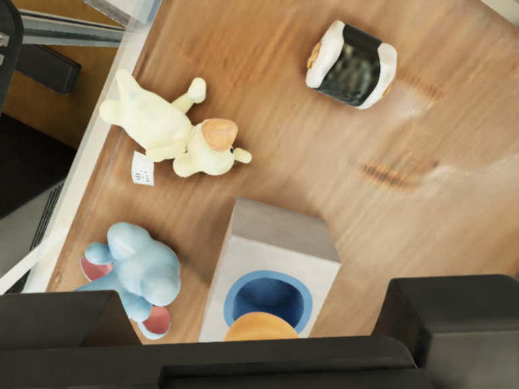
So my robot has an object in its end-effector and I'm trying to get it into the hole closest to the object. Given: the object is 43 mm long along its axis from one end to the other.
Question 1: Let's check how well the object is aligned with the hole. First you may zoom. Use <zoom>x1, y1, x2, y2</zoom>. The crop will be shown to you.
<zoom>160, 219, 330, 389</zoom>
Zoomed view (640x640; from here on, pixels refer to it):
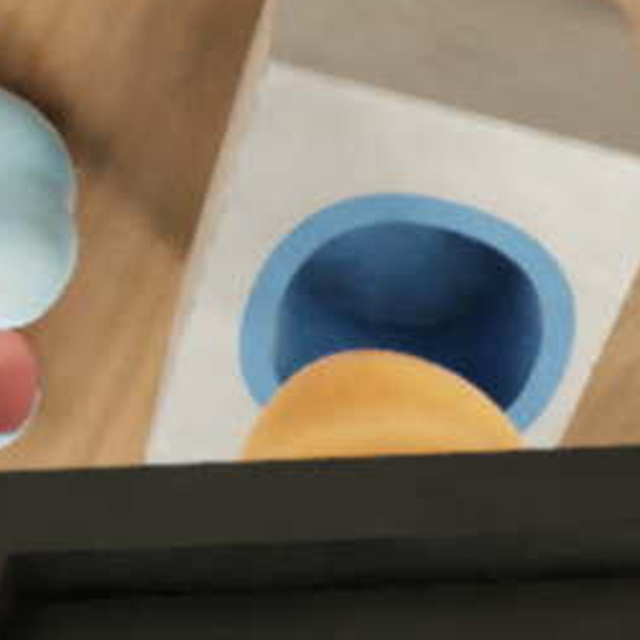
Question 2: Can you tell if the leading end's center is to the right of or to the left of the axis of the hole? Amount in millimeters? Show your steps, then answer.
Leading end at [379, 484], hole at [406, 337]
Gap along the axis ≈ 27.0 mm
Pushed straight in, it lands at [379, 336]
Its miss has a component of 26.6 px to the left
Scale that way ≈ 6.97 px/mm
Offset = 26.6 / 6.97 = 3.8 mm
Final answer: left, 3.8 mm
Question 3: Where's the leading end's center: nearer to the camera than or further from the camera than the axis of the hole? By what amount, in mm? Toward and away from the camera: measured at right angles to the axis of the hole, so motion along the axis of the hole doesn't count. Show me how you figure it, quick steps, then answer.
Leading end at [379, 484], hole at [406, 337]
Gap along the axis ≈ 27.0 mm
Pushed straight in, it lands at [379, 336]
Its miss has a component of 1.5 px nearer to the camera
Scale that way ≈ 5.55 px/mm
Offset = 1.5 / 5.55 = 0.3 mm
Final answer: nearer, 0.3 mm
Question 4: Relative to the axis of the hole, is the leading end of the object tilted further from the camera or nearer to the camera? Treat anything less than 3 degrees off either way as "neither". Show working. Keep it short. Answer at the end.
Leading end at [379, 484]
10 mm back along its center line: [380, 535]
If it were straight, that would be at [379, 552]
The difference has a component of 14.5 px nearer to the camera
At about 6.29 px/mm, that's 14.5 / 6.29 = 2.3 mm
Its rear end leans asin(2.3 / 10) = 13° that way, so its leading end points further from the camera
Final answer: further
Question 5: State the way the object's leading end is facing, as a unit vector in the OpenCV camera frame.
[0.00, -0.16, 0.99]
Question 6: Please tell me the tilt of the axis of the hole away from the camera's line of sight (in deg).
41 degrees
